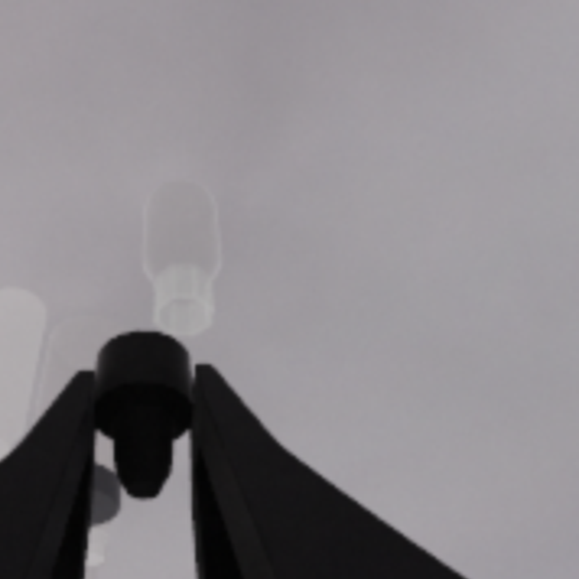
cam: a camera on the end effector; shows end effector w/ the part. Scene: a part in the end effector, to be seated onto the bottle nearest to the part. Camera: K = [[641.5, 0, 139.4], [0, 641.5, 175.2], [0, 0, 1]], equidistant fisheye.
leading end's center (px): [143, 364]
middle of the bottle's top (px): [183, 316]
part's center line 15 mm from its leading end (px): [142, 424]
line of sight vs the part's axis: 45°
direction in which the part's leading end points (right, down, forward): [0.02, -0.48, 0.88]
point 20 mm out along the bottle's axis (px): [185, 384]
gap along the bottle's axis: 21.6 mm
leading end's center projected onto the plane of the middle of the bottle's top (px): [146, 290]
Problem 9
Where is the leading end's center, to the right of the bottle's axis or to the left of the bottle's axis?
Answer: left
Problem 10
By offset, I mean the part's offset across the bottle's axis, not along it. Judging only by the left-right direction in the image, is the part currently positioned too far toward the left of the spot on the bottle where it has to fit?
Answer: Yes
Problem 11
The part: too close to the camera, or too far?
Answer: Too close
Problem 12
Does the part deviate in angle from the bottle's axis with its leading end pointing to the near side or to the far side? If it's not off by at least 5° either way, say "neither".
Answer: neither
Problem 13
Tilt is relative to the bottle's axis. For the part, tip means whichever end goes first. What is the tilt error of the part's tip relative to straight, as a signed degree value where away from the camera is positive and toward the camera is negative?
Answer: +3°
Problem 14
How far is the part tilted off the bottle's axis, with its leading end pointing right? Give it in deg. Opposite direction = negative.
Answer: -1
